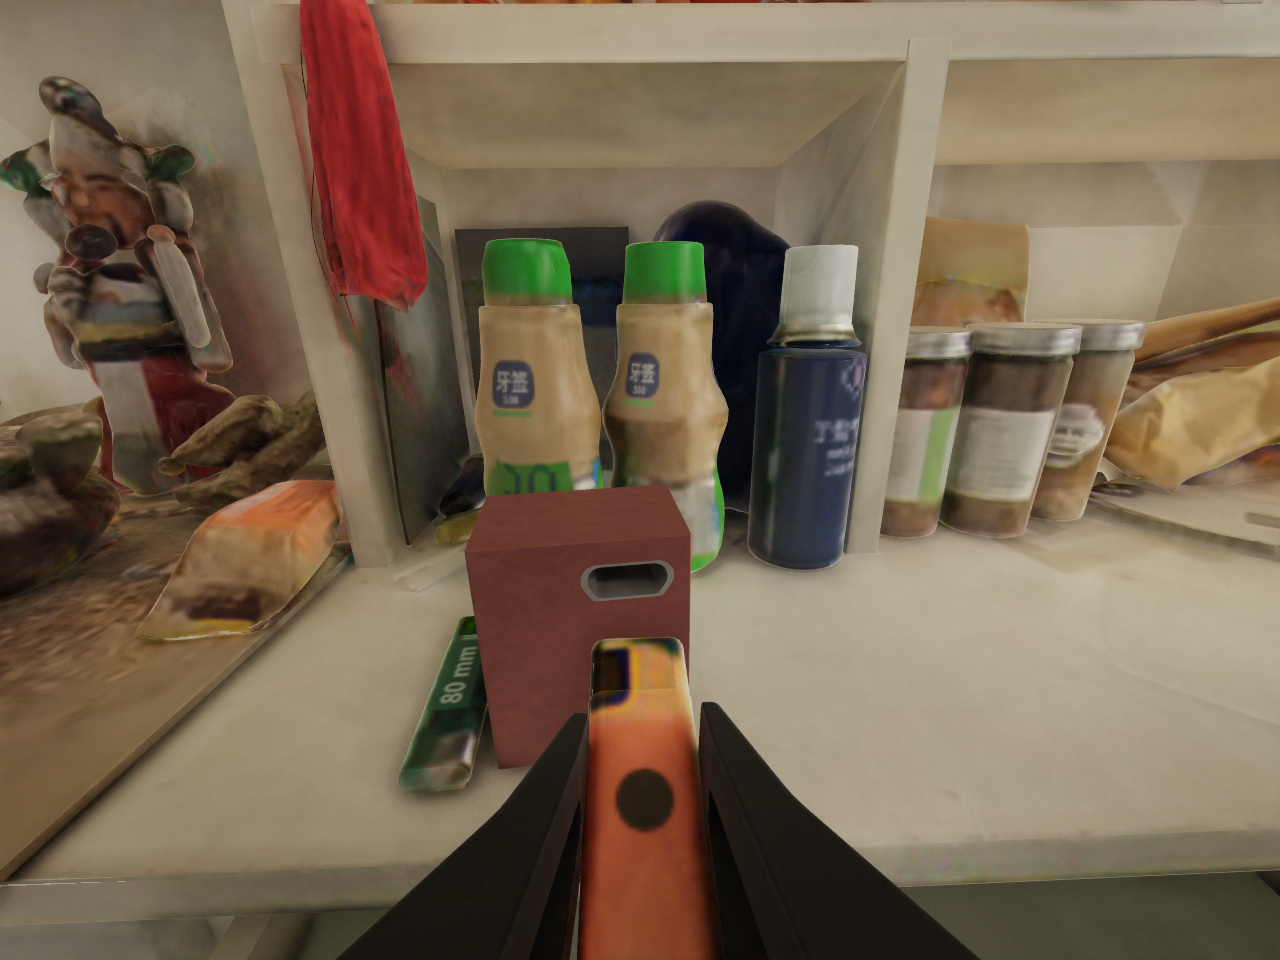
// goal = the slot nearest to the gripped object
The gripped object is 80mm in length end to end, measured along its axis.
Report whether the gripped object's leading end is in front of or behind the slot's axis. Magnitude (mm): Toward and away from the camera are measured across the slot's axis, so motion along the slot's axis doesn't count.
behind, 3.5 mm
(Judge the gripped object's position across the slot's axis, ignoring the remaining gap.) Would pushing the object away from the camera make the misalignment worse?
Yes
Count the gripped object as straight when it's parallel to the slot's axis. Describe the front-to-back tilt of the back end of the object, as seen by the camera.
Leaning away from the camera
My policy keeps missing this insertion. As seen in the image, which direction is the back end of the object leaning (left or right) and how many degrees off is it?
Left, 7 degrees
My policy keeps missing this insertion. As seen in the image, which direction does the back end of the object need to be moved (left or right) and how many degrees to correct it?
Right, 7 degrees
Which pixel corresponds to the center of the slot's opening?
(627, 580)
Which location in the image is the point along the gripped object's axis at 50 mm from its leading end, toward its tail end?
(648, 899)
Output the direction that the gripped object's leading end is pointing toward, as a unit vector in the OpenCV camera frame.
[-0.04, -0.56, 0.83]
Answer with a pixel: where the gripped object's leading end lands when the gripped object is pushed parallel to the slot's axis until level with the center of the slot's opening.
(626, 591)
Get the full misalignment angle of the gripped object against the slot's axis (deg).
15°
